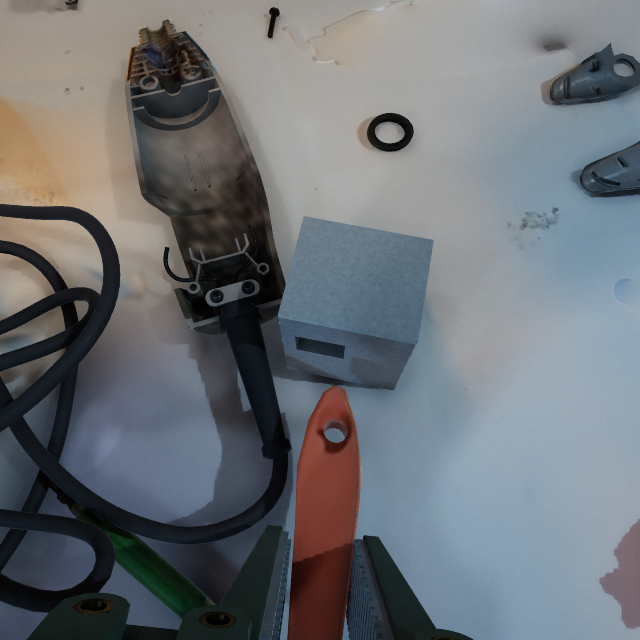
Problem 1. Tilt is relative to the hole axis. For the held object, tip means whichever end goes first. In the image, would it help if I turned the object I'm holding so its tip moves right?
Yes
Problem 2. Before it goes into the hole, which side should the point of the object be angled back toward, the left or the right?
It should be angled back toward the right.
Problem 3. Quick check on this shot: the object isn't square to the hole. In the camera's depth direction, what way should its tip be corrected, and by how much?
Toward the camera, 4.2°
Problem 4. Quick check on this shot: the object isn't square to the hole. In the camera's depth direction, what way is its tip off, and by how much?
Away from the camera, 4.2°
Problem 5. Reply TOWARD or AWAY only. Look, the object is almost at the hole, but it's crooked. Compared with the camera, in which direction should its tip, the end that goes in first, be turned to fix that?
TOWARD
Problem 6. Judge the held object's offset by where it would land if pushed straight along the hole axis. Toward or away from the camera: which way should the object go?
Away from the camera
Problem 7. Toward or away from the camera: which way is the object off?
Toward the camera
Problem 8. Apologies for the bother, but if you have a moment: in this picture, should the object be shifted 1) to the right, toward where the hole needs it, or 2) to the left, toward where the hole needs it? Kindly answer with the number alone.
2
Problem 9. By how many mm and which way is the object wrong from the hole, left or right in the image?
8.7 mm right
